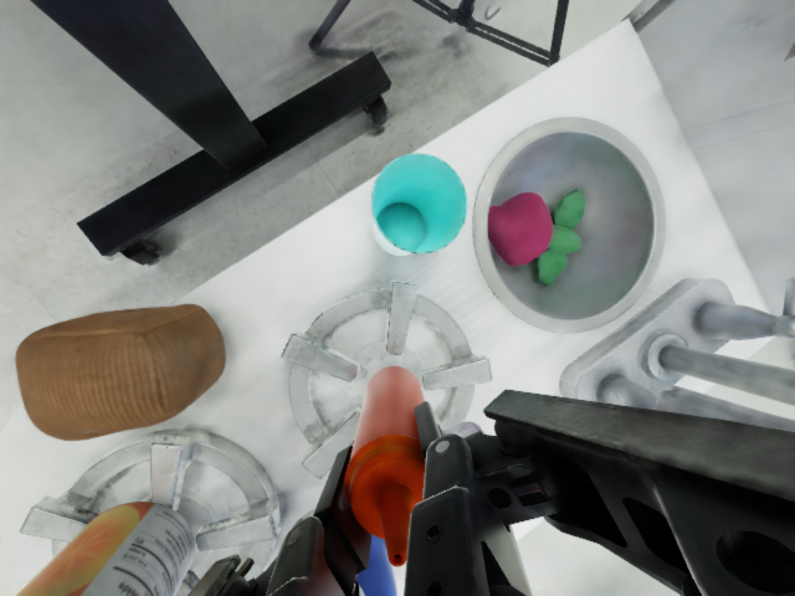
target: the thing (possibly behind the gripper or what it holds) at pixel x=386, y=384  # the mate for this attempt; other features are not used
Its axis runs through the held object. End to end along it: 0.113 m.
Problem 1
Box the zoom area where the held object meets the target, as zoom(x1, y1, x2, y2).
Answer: zoom(290, 330, 540, 580)
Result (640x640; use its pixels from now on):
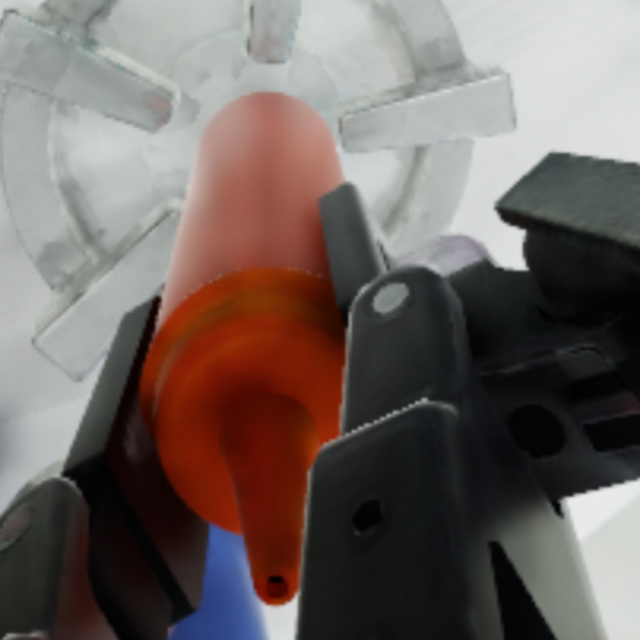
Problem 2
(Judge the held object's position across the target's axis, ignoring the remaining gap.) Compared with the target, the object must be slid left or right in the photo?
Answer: Left
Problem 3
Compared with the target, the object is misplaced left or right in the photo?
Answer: Right
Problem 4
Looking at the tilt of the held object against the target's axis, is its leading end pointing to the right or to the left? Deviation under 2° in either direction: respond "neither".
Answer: Right
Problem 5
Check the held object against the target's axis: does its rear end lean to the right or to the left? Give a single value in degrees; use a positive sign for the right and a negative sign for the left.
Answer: -6
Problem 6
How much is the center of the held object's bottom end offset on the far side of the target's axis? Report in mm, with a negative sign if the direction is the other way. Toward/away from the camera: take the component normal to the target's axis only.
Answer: +1.1
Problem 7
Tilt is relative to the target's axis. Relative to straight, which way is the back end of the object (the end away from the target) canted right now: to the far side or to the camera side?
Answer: Camera side
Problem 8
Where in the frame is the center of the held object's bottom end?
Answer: [266, 160]
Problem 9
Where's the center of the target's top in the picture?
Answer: [248, 138]
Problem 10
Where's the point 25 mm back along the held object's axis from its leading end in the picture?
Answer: [267, 203]
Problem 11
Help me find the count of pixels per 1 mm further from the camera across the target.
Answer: 3.6
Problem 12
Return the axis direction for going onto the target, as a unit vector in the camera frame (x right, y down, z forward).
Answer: [-0.14, -0.06, 0.99]
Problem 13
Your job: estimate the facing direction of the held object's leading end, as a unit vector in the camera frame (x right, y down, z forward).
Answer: [-0.02, -0.05, 1.00]
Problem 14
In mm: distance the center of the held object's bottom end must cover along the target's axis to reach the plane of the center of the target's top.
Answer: 15.1 mm
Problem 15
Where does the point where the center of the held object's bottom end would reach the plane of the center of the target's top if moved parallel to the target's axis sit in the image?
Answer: [259, 139]
